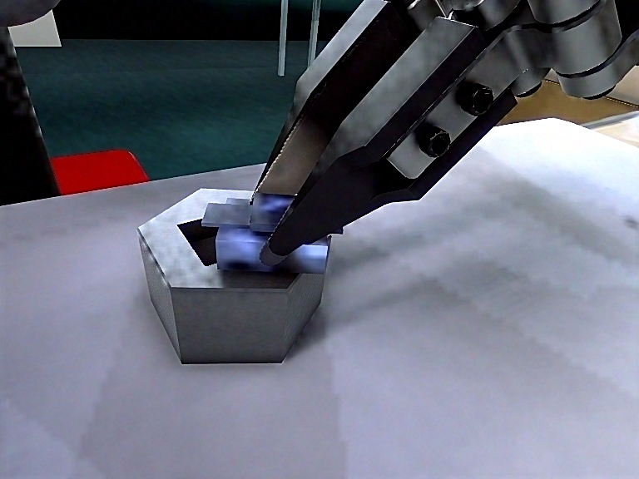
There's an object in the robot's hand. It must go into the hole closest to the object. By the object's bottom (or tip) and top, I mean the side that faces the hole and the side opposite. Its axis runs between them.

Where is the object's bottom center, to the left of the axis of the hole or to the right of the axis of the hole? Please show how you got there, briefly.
Bottom at x=273, y=248, hole at x=237, y=231
Gap along the axis ≈ 0.4 mm
Pushed straight in, it lands at x=273, y=249
Its miss has a component of 35.8 px to the right
Scale that way ≈ 3.72 px/mm
Offset = 35.8 / 3.72 = 9.6 mm
Answer: right
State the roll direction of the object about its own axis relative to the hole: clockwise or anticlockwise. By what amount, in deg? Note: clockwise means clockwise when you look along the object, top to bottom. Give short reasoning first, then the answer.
Across its bottom, its midline runs from x=223, y=245 to x=321, y=250
Matched to the hole, that would run from x=227, y=263 to x=313, y=234
So it's rolled about 33° clockwise
Answer: 33° clockwise
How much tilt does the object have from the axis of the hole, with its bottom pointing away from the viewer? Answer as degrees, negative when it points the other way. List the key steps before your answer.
Bottom at x=273, y=248
10 mm back along its center line: x=274, y=216
If it were straight, that would be at x=274, y=216
The difference has a component of 0.0 px away from the viewer
At about 2.21 px/mm, that's 0.0 / 2.21 = 0.0 mm
Its top leans asin(0.0 / 10) = 0° that way
Answer: 0
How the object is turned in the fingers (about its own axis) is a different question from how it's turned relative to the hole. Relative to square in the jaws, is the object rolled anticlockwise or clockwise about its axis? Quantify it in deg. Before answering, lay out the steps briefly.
Across its bottom, its midline runs from x=223, y=245 to x=321, y=250
Square in the fingers, that would run from x=223, y=254 to x=318, y=242
So it's rolled about 17° clockwise
Answer: 17° clockwise
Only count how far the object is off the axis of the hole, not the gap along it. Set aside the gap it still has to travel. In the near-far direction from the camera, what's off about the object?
It's too near the camera.
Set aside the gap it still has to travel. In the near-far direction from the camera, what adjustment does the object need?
Move it farther from the camera.
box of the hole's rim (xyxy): [176, 203, 297, 266]
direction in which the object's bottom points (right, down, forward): [-0.10, 0.80, 0.59]
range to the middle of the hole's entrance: 11.0 cm
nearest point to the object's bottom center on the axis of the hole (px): x=237, y=229
